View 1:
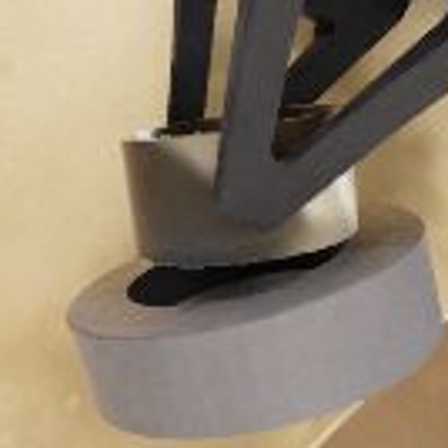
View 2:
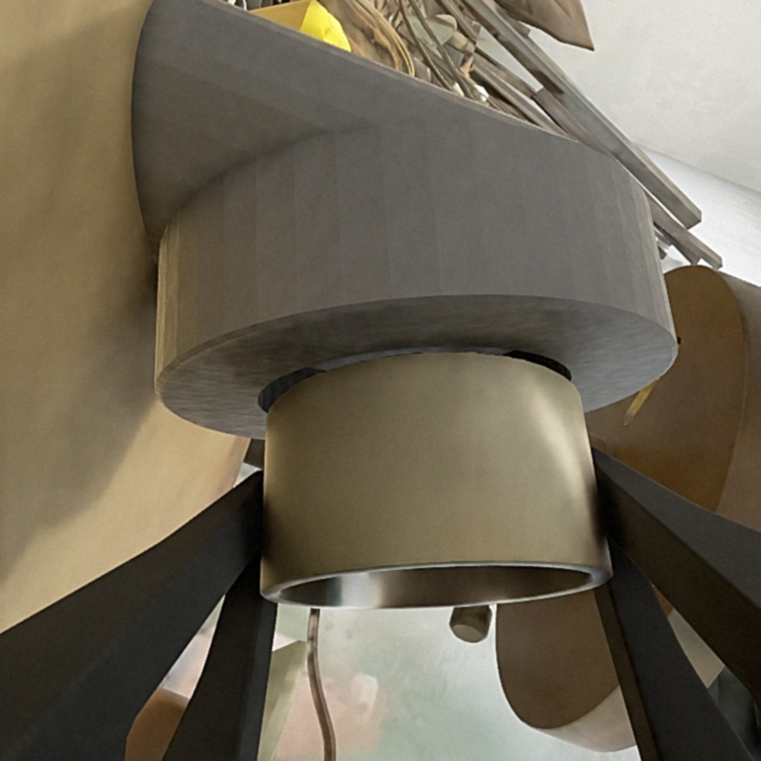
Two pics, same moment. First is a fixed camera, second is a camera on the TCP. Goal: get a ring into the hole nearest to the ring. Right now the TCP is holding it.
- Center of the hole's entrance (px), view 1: (234, 262)
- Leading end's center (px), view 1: (243, 239)
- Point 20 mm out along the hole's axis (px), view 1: (214, 187)
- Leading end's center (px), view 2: (422, 421)
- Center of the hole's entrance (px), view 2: (413, 397)
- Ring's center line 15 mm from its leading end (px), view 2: (428, 503)
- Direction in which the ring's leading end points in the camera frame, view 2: [-0.04, -0.91, 0.42]
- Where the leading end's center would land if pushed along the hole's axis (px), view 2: (419, 392)
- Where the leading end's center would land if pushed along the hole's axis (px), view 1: (248, 259)
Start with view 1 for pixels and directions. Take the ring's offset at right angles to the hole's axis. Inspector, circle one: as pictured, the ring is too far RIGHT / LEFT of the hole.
Right
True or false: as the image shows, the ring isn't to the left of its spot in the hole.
True
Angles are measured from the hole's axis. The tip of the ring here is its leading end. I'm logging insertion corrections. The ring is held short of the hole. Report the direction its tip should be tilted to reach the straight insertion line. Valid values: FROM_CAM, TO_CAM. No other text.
FROM_CAM
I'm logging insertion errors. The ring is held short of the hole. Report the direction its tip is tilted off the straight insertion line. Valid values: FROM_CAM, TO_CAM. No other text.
TO_CAM
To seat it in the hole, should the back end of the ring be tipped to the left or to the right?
left
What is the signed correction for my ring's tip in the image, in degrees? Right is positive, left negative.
8.4°
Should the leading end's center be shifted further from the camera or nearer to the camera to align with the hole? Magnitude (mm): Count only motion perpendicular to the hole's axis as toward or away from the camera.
Further, 0.5 mm
